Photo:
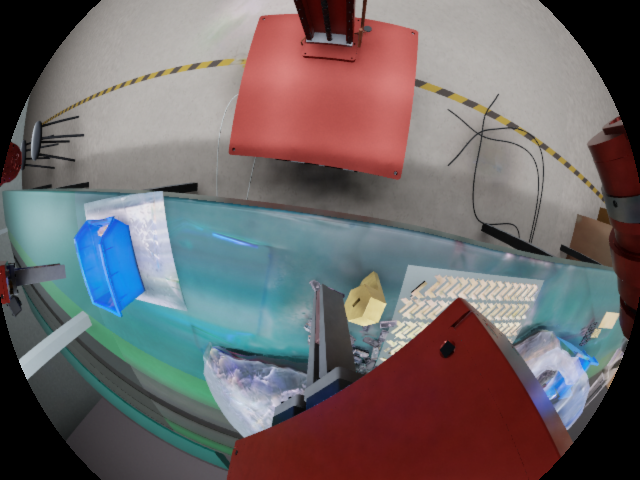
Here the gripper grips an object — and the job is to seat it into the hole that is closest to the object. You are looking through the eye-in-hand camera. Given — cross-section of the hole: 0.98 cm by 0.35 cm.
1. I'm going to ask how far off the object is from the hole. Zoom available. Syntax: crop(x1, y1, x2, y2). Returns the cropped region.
crop(310, 250, 410, 350)
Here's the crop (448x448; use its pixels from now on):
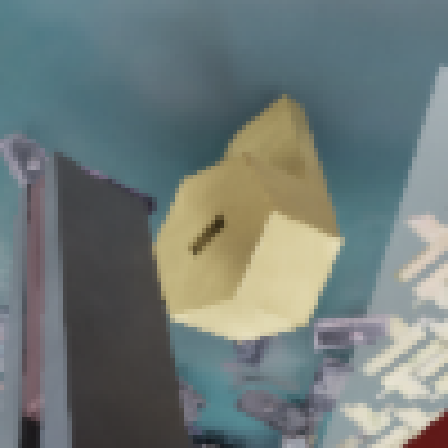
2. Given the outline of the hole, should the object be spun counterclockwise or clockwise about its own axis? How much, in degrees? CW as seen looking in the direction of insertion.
Unclear from this view: probably between 35.0° clockwise and 2.0° counterclockwise. A closer look or another angle would help.
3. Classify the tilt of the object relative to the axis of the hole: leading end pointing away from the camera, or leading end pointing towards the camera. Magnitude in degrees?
Can't tell exactly from this view: somewhere between 10.0° towards and 19.0° away. A closer look or another angle would help.
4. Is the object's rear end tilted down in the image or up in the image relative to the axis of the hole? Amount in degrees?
Unclear from this view: probably between 22.0° up and 7.0° down. A closer look or another angle would help.
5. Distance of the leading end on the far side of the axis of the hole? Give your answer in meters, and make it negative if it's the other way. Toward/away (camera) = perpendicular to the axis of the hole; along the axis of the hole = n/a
0.0018
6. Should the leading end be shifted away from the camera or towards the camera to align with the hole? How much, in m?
0.0018 m towards
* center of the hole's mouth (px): (207, 235)
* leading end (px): (141, 219)
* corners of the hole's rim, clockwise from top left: (220, 212), (226, 224), (194, 258), (189, 246)
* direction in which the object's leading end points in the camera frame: [0.80, 0.45, 0.40]
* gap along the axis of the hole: 0.0143 m
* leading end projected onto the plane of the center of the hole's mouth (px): (197, 242)
